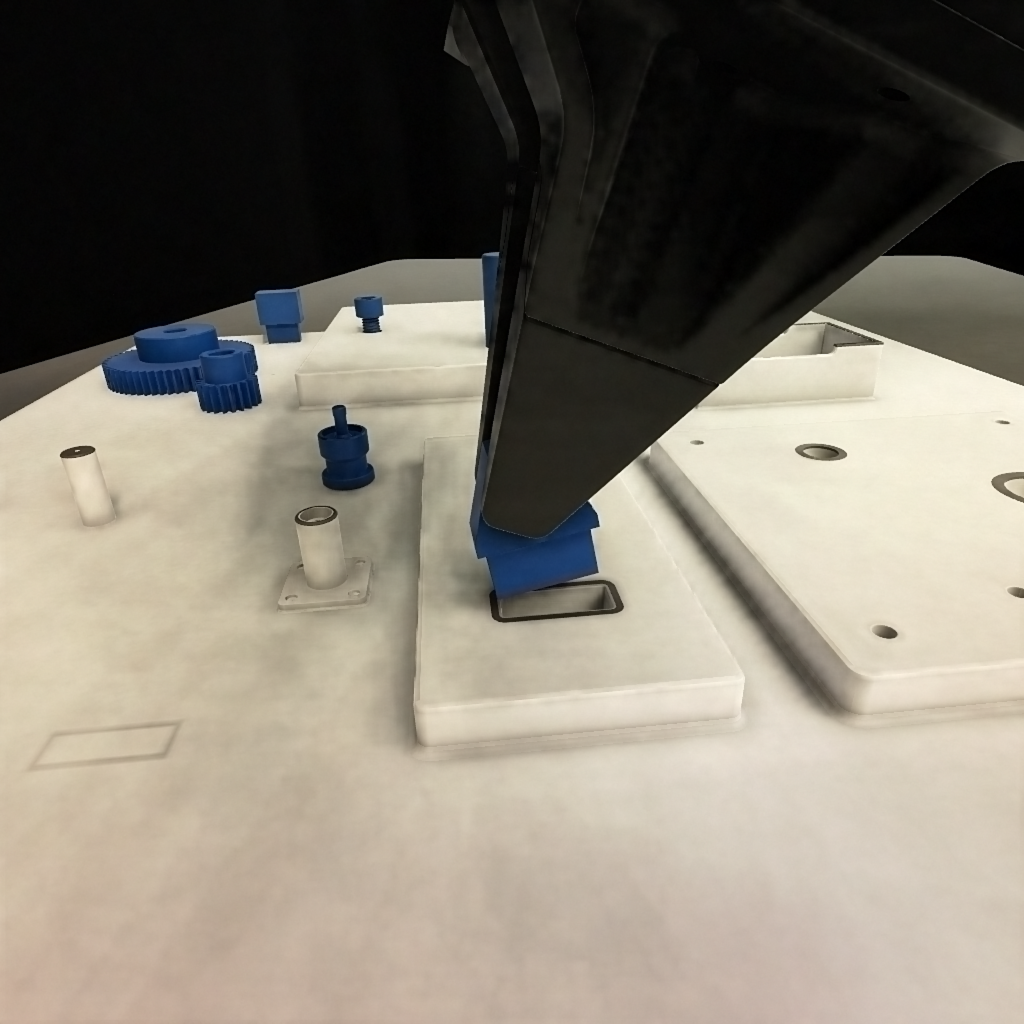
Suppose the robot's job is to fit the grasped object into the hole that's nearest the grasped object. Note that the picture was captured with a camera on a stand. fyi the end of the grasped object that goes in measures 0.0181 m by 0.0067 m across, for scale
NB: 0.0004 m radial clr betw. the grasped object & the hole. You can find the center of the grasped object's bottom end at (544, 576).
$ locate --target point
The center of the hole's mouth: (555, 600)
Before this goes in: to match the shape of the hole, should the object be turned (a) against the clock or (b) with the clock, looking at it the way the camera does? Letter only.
b

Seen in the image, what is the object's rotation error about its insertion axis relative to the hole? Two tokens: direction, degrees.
anticlockwise 2.9
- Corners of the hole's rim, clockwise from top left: (498, 593), (604, 584), (614, 607), (502, 616)

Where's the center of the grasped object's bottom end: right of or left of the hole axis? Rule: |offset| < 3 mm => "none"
none

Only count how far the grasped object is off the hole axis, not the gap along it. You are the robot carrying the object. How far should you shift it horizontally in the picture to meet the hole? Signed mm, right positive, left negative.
+1.8 mm
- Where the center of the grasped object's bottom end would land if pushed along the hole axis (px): (545, 598)

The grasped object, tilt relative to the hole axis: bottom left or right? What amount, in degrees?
Right, 10.6°

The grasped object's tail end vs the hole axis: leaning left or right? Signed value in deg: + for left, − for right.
10.6
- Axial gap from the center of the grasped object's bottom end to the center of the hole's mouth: 4.5 mm
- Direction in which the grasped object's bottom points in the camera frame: [0.21, 0.88, 0.42]

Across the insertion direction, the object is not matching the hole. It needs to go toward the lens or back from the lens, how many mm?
Toward the lens, 0.6 mm.

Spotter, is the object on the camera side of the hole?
No
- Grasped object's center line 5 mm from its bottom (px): (539, 552)

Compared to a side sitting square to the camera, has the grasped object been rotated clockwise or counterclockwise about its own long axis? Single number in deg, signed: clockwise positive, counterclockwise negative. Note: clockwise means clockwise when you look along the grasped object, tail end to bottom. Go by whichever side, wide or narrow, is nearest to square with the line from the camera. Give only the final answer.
-4.3
